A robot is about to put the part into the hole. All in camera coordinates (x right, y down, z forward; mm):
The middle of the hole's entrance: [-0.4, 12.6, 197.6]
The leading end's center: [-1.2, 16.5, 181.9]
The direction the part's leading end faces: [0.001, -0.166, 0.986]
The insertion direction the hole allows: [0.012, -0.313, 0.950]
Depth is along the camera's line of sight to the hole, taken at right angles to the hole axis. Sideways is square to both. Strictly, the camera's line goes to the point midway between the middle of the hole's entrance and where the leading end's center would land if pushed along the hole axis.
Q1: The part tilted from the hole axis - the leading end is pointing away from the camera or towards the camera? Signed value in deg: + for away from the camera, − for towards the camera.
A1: 9

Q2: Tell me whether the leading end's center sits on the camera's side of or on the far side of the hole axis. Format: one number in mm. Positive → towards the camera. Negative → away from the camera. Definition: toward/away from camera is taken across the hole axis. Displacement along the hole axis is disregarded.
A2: 1

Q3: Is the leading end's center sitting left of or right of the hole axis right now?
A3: Left
